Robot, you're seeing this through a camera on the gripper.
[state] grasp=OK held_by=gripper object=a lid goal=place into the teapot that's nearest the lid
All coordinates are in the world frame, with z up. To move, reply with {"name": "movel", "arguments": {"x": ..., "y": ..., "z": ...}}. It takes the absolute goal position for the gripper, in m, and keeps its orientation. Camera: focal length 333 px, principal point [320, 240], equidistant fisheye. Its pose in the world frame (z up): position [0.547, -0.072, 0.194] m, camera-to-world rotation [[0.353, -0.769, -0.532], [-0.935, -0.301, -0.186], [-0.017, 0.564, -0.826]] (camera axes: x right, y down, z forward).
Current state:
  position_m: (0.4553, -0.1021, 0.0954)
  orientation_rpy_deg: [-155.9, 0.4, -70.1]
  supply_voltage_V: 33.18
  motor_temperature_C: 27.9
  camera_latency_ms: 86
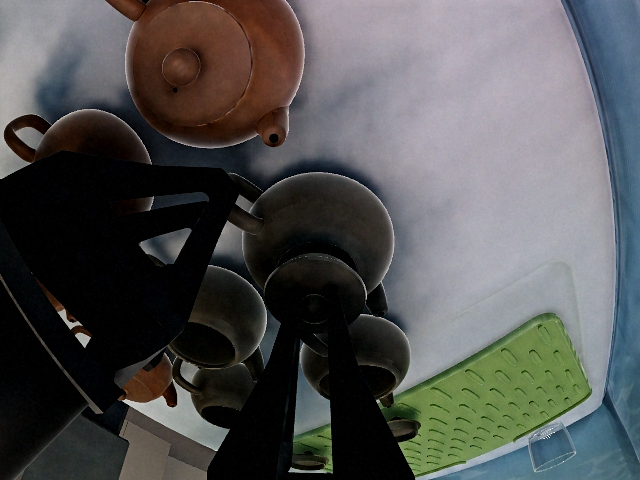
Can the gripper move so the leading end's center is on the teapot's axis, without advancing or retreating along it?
{"name": "movel", "arguments": {"x": 0.4527, "y": -0.1030, "z": 0.0954}}
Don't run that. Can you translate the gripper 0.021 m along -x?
{"name": "movel", "arguments": {"x": 0.4343, "y": -0.1021, "z": 0.0954}}
